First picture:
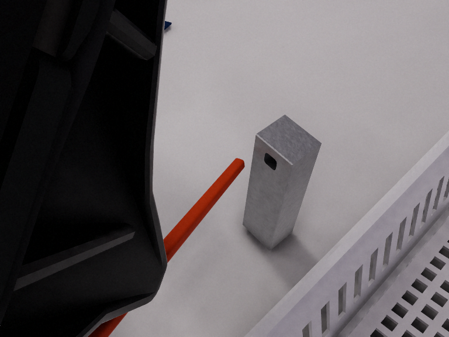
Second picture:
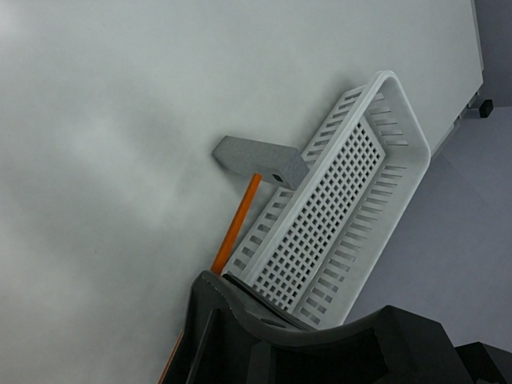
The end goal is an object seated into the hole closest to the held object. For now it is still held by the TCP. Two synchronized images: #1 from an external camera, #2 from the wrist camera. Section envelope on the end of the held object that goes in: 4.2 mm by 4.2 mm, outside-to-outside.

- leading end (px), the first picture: (240, 162)
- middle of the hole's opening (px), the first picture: (270, 161)
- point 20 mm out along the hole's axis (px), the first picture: (229, 190)
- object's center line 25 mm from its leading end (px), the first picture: (203, 206)
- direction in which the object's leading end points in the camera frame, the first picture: [0.54, -0.62, 0.57]
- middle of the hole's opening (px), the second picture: (277, 178)
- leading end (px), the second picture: (258, 174)
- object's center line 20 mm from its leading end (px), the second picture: (242, 209)
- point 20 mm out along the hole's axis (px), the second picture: (256, 206)
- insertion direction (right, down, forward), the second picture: [0.59, -0.77, 0.27]
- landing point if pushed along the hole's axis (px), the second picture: (264, 166)
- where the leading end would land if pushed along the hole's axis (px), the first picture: (252, 153)

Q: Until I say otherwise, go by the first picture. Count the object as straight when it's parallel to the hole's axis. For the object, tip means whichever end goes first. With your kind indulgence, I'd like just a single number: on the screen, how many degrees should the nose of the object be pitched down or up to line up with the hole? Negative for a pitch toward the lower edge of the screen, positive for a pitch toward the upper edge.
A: -12°

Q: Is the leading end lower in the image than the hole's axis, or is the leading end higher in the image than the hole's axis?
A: higher

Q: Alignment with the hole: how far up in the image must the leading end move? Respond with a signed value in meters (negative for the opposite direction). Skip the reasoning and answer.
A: -0.0062

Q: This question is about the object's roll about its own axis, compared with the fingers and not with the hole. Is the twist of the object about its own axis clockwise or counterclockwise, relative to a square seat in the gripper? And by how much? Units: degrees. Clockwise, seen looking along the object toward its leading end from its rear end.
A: Hard to tell from this view: probably between 22 deg clockwise and 11 deg counterclockwise. I'd look again from closer, or from another side.

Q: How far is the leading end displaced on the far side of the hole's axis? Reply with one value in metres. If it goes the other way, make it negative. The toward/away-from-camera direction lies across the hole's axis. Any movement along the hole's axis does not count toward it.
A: +0.0076

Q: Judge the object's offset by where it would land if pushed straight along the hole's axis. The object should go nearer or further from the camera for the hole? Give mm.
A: Nearer, 7.6 mm.

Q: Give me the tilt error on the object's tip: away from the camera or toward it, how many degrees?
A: Away from the camera, 10°

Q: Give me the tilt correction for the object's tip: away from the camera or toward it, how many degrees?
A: Toward the camera, 10°

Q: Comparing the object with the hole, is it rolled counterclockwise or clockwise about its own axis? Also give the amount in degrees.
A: Can't tell exactly from this view: somewhere between 7 deg counterclockwise and 39 deg counterclockwise. A closer look or another angle would help.
